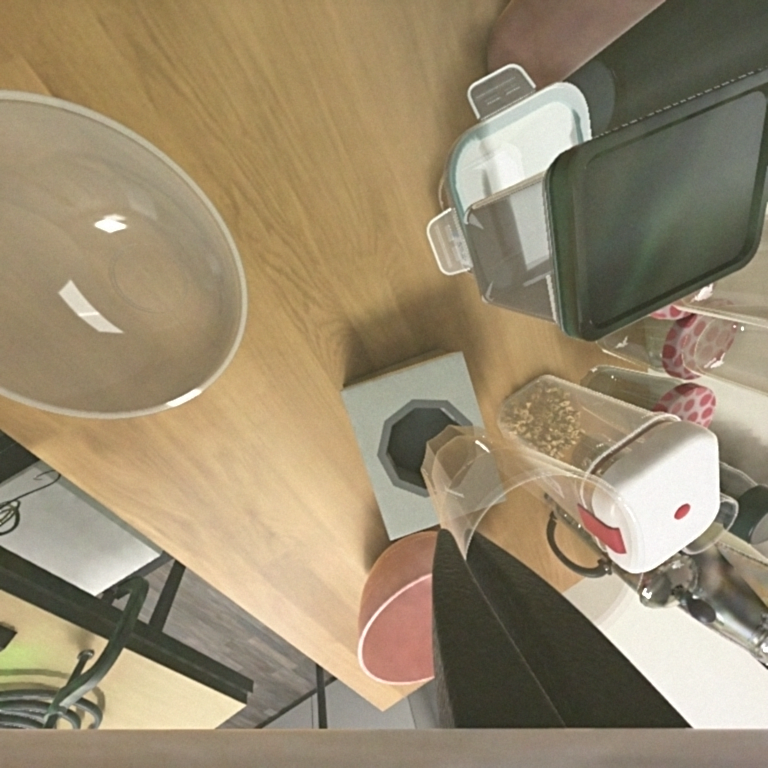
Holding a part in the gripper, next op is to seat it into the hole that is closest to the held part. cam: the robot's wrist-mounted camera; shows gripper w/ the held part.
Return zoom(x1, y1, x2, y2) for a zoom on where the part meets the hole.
zoom(330, 330, 590, 590)
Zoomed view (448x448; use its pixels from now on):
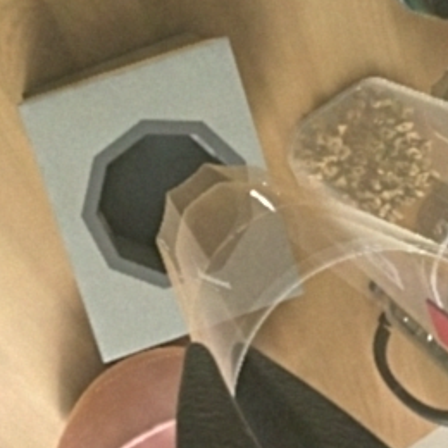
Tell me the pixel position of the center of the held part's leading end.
(223, 226)
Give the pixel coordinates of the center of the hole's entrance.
(168, 202)
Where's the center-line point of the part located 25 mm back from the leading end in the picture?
(240, 244)
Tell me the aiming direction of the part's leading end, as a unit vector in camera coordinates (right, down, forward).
[-0.06, -0.07, 1.00]
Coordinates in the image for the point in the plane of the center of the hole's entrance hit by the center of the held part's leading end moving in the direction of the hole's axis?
(218, 222)
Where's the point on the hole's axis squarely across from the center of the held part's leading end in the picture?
(171, 207)
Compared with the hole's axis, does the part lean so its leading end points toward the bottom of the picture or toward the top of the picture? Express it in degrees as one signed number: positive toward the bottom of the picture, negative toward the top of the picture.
-1
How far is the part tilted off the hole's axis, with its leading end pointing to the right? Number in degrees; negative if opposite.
0
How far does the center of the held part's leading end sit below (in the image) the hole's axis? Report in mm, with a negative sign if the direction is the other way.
11
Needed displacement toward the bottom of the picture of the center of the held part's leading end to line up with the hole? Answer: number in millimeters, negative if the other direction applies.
-11
